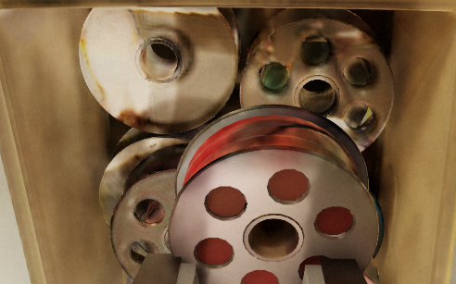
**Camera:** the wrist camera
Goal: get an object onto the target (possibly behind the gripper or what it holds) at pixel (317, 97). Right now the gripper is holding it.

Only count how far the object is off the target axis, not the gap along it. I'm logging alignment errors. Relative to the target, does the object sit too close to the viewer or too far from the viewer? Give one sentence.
It sits too far from the viewer.
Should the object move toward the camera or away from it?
toward
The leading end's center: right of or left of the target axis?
left
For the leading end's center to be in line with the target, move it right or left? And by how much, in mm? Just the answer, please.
right, 7 mm
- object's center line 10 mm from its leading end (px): (273, 233)
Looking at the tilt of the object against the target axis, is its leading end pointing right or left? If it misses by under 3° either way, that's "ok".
ok
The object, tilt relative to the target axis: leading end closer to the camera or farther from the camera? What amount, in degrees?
closer, 6°
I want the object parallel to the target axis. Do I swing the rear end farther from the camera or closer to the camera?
closer
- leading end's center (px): (272, 189)
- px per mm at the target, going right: 6.0
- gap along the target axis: 27 mm
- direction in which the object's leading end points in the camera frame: [-0.03, -0.60, 0.80]
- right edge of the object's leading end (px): (368, 183)
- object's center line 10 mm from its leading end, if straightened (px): (271, 226)
